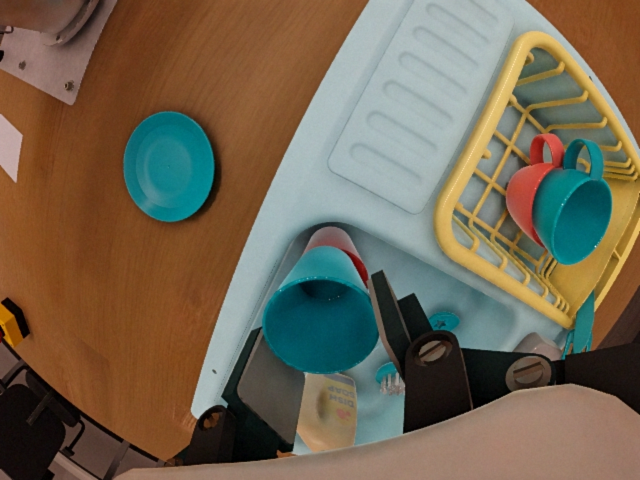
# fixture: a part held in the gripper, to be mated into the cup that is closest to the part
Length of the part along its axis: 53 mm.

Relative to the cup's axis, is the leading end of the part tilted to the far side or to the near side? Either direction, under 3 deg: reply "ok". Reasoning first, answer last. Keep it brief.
Leading end at x=325, y=274
50 mm back along its center line: x=321, y=326
If it were straight, that would be at x=323, y=336
The difference has a component of 9.9 px to the near side
At about 2.11 px/mm, that's 9.9 / 2.11 = 4.7 mm
Its back end leans asin(4.7 / 50) = 5° that way, so its leading end points to the far side
So: far side
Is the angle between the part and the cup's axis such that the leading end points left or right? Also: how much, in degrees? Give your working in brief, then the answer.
Leading end at x=325, y=274
50 mm back along its center line: x=321, y=326
If it were straight, that would be at x=323, y=336
The difference has a component of 1.9 px left
At about 2.77 px/mm, that's 1.9 / 2.77 = 0.7 mm
Its back end leans asin(0.7 / 50) = 1° that way, so its leading end points right
So: right, 1 deg
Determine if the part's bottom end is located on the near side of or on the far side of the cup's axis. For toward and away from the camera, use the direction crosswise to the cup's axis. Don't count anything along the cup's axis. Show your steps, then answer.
Leading end at x=325, y=274, cup at x=330, y=283
Gap along the axis ≈ 3.5 mm
Pushed straight in, it lands at x=325, y=271
Its miss has a component of 12.1 px to the near side
Scale that way ≈ 1.63 px/mm
Offset = 12.1 / 1.63 = 7.4 mm
So: near side
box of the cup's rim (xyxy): [294, 250, 365, 312]
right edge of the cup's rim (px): x=366, y=283
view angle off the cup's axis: 29 deg
